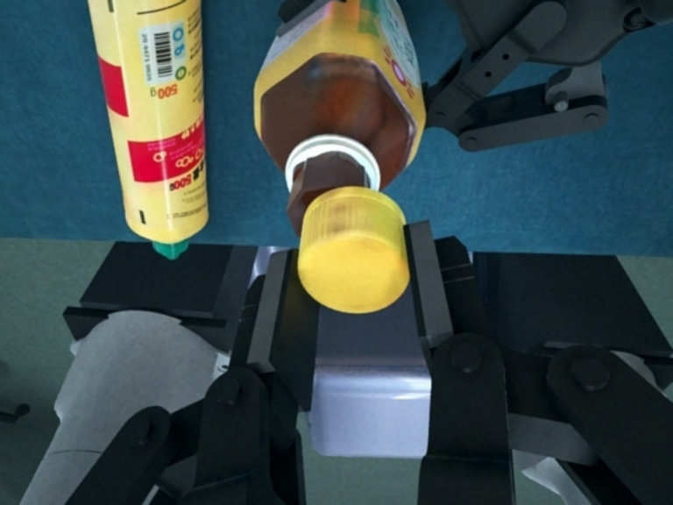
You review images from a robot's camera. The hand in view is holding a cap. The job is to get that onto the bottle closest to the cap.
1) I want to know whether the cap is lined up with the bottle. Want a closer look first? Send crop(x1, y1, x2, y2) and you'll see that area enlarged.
crop(210, 100, 450, 340)
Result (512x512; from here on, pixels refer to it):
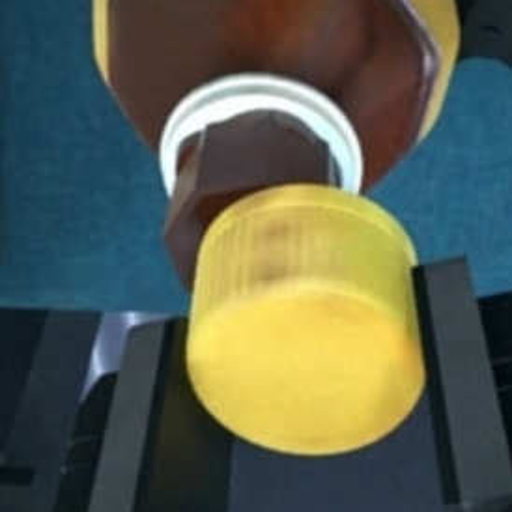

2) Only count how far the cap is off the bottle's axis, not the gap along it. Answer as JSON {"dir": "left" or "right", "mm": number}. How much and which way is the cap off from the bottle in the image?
{"dir": "right", "mm": 7.1}

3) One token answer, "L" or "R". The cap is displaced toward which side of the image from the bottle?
R

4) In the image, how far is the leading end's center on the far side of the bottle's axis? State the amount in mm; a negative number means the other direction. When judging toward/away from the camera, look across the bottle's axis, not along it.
1.5

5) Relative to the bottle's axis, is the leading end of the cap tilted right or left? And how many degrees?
Left, 0.1°

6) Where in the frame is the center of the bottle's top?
(253, 250)

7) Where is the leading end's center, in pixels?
(305, 276)

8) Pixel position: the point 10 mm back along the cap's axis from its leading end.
(303, 327)

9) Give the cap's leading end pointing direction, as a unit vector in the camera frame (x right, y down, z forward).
[0.04, -0.68, 0.74]

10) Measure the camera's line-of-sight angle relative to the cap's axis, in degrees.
39.7°

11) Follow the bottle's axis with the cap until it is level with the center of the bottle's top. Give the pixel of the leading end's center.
(305, 261)

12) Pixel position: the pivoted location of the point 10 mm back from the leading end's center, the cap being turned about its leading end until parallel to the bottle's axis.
(303, 327)

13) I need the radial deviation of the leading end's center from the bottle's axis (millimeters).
7.3 mm
